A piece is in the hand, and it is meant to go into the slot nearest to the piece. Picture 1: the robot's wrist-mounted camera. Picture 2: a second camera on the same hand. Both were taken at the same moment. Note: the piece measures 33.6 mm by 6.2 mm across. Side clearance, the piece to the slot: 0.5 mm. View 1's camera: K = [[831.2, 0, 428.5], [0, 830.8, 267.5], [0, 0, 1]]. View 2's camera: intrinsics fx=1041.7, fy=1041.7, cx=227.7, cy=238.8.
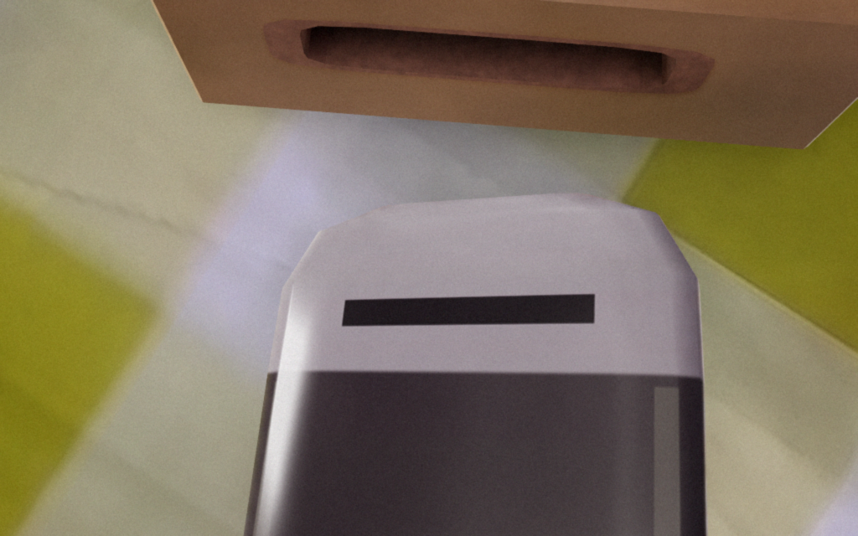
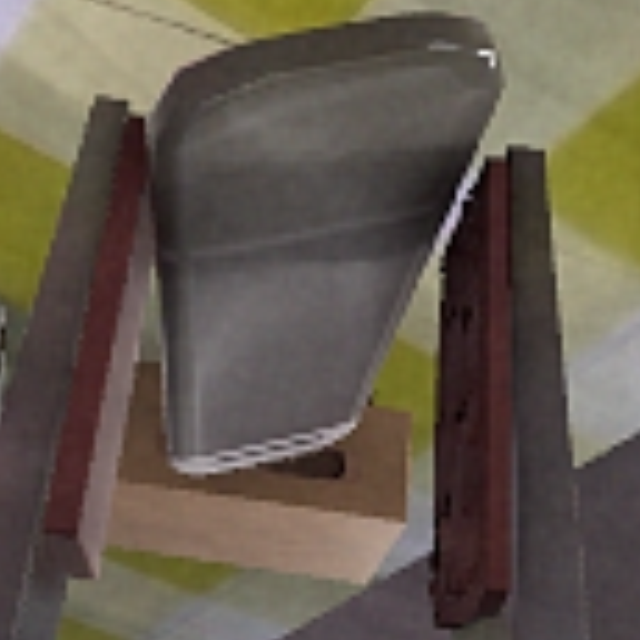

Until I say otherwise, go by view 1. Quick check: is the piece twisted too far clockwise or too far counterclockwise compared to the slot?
counterclockwise

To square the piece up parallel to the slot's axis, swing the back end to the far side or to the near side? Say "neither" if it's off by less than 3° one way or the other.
neither

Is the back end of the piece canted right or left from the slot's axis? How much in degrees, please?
Left, 1°

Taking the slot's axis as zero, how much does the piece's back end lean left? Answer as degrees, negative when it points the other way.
+1

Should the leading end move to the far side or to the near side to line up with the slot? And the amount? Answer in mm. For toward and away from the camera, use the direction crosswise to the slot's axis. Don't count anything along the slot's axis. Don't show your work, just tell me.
Far side, 5 mm
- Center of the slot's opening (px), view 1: (486, 58)
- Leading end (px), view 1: (483, 208)
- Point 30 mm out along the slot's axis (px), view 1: (466, 378)
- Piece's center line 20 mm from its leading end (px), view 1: (465, 458)
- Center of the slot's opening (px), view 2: (258, 453)
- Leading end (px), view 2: (259, 449)
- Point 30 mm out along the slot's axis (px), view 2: (268, 398)
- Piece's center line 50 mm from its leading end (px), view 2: (280, 344)
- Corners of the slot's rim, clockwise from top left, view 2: (176, 424), (346, 448), (343, 482), (170, 458)
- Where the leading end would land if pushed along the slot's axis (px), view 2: (254, 477)
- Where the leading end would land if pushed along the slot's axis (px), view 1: (494, 27)

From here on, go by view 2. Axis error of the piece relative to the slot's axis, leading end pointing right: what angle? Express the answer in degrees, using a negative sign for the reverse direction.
-1
